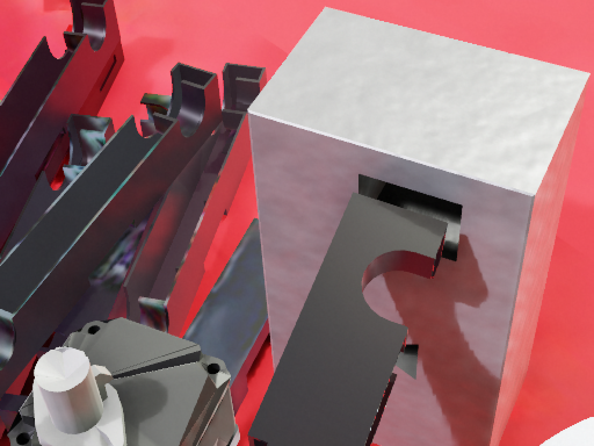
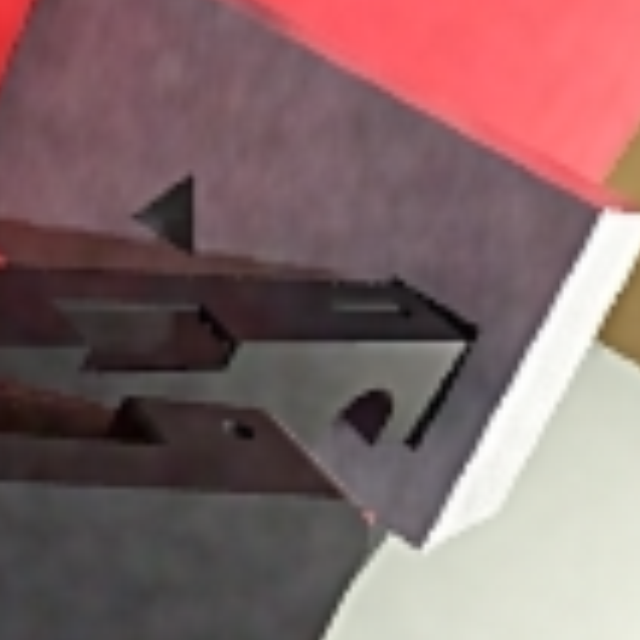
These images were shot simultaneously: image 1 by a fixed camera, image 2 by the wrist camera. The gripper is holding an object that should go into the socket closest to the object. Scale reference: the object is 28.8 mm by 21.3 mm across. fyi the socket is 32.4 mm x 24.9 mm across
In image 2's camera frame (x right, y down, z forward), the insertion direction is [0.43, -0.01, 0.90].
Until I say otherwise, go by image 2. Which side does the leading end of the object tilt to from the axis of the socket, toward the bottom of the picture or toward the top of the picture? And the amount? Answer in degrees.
down, 5 deg
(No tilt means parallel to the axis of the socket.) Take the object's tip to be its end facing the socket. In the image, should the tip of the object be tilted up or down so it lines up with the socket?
up
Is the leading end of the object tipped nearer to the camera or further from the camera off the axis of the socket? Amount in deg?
nearer, 10 deg
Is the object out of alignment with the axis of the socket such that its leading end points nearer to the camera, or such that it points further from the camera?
nearer
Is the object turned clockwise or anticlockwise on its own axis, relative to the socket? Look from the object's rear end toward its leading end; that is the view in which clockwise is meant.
clockwise
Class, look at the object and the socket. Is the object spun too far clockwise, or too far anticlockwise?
clockwise
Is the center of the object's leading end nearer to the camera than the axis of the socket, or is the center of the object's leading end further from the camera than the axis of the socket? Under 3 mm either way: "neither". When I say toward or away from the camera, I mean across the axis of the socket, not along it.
neither
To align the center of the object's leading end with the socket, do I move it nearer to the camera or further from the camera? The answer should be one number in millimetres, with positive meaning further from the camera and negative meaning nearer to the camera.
1.9
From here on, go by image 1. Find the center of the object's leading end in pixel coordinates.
(397,225)
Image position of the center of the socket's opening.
(408,218)
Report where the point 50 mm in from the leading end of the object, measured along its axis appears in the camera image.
(338,373)
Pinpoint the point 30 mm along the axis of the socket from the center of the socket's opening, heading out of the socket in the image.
(368,289)
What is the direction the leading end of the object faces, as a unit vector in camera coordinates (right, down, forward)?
[0.37, -0.81, 0.46]
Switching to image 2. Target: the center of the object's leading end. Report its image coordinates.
(402,363)
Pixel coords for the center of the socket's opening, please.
(404,362)
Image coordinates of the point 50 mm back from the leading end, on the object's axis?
(264,368)
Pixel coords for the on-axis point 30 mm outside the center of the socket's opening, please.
(351,373)
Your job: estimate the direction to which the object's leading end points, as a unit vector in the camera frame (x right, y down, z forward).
[0.59, 0.04, 0.80]
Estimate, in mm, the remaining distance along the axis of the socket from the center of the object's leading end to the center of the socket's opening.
5.3 mm
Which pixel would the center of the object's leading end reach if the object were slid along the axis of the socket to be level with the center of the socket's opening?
(411,361)
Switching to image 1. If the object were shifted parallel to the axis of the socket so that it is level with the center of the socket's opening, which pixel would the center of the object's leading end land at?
(404,213)
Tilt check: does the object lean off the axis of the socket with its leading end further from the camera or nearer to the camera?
nearer
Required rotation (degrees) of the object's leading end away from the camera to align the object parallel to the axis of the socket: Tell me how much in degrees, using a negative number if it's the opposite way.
10
